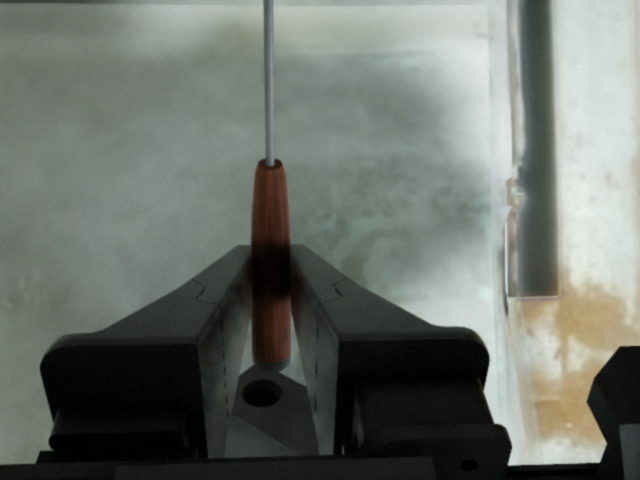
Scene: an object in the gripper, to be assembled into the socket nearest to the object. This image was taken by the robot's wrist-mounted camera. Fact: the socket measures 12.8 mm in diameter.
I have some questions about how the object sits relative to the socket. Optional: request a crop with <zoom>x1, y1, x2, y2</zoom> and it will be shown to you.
<zoom>120, 190, 360, 430</zoom>
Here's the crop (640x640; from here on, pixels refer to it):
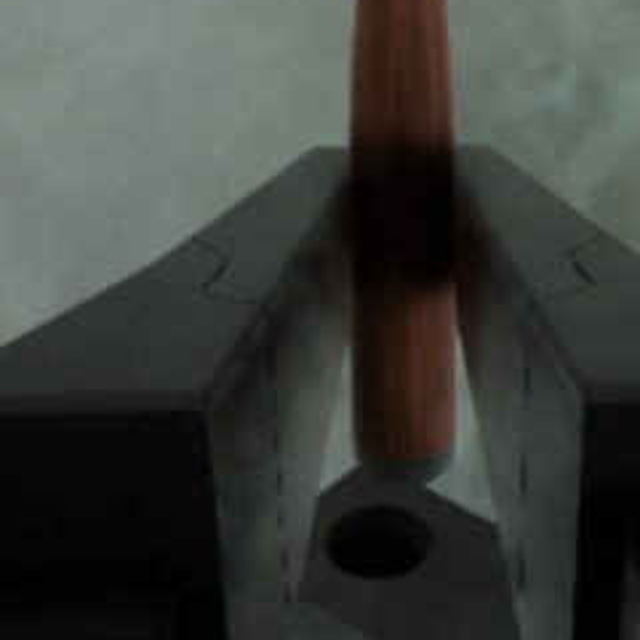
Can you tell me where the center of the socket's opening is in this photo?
(378, 541)
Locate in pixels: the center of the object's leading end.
(405, 458)
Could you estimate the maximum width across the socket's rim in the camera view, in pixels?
109 px
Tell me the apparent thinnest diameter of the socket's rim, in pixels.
74 px
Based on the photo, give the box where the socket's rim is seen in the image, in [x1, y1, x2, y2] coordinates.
[324, 505, 433, 579]
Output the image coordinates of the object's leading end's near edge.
(406, 495)
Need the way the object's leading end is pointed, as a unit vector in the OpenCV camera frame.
[-0.03, 0.80, 0.59]
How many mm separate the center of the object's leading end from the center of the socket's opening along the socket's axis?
12.4 mm
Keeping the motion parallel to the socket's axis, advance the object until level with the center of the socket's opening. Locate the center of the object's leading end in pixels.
(406, 540)
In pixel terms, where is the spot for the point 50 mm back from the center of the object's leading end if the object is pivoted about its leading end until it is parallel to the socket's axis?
(400, 74)
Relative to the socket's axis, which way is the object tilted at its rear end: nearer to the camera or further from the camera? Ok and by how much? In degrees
nearer, 7°
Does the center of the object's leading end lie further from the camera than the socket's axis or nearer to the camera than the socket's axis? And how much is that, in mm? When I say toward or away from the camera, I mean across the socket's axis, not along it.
0.0 mm
